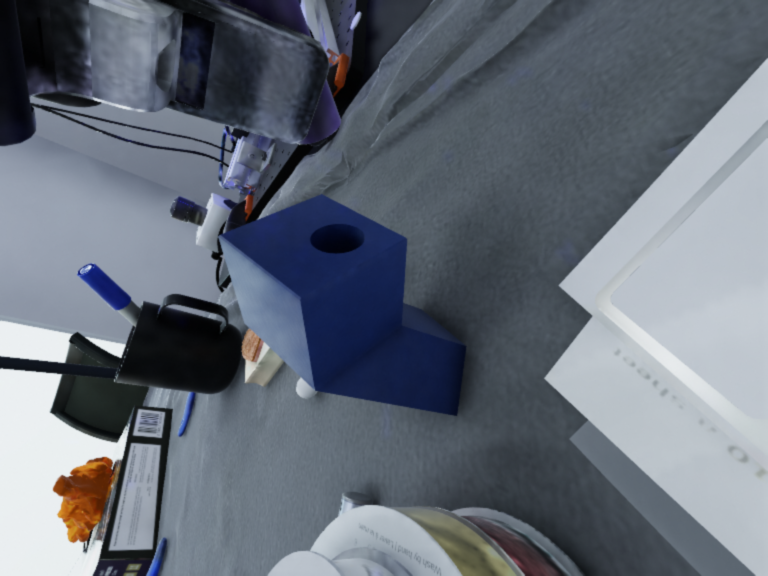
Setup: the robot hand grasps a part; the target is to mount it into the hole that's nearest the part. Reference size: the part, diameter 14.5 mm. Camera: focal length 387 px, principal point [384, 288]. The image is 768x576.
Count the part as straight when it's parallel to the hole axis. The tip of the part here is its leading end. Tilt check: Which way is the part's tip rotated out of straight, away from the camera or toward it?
The tip is rotated 7° away from the camera.

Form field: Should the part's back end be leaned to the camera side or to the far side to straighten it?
The back end should be leaned 7° to the far side.

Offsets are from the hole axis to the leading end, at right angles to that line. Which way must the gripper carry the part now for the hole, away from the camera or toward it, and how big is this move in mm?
Toward the camera, 5.9 mm.

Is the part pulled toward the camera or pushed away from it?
pushed

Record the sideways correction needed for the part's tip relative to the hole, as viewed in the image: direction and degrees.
Left, 17°

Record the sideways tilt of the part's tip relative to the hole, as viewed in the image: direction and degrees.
Right, 17°

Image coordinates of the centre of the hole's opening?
[337, 237]

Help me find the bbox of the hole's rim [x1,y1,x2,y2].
[310, 223, 364, 253]

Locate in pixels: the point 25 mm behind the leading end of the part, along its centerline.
[273, 25]

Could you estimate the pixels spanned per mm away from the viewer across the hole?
1.7

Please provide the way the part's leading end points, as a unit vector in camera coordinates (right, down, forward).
[0.25, 0.63, 0.74]

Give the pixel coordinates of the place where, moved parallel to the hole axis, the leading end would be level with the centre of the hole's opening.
[325, 228]

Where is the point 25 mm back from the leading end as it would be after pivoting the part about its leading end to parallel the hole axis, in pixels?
[305, 17]

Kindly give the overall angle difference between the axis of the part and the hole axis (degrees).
18 degrees
